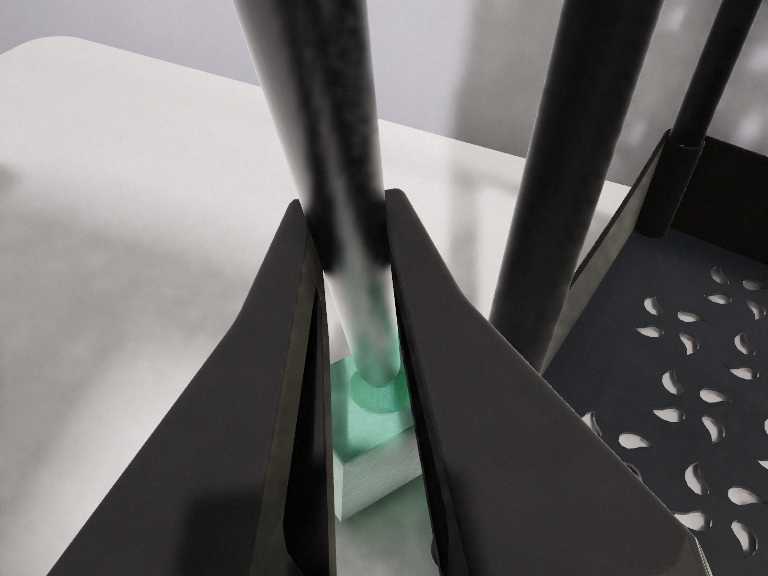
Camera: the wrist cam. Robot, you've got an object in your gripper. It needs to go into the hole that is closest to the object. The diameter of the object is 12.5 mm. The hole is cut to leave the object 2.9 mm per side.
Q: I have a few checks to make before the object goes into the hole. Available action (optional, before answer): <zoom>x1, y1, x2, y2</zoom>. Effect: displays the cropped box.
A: <zoom>260, 230, 470, 440</zoom>
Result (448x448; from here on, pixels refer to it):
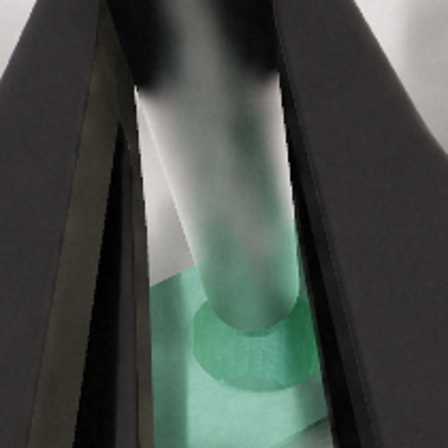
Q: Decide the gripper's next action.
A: Swing the object's top 4° right and 27° farther from the camera, pivoting on its bottom. Move the object 5.6 mm closer to the camera. Then slide it straight in.
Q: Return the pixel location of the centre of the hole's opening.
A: (258, 336)
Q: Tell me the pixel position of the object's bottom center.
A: (252, 286)
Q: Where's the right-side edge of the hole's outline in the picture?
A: (327, 343)
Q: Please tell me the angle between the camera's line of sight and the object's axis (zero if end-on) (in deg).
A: 14°
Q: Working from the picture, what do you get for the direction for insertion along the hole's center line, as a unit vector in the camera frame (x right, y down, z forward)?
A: [-0.06, 0.73, 0.68]
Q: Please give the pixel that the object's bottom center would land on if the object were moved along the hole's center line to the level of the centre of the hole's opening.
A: (250, 303)
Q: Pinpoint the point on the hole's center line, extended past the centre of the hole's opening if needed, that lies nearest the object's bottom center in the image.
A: (259, 319)
